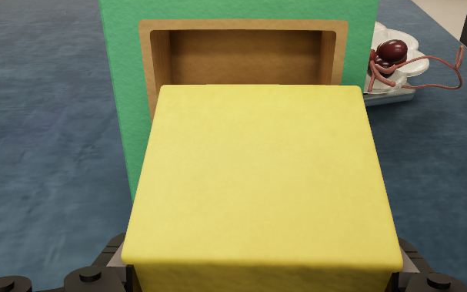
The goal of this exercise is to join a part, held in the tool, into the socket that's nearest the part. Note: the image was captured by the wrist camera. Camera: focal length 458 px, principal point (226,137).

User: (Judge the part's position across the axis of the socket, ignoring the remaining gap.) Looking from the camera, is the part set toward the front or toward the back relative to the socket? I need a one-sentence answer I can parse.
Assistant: It is set toward the back.
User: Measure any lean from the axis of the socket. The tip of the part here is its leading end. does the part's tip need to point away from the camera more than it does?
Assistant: yes
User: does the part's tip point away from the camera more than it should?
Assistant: no
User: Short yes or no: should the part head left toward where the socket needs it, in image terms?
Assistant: Yes
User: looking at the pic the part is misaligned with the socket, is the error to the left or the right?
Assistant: to the right
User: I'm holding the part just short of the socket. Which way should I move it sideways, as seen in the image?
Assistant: Left.
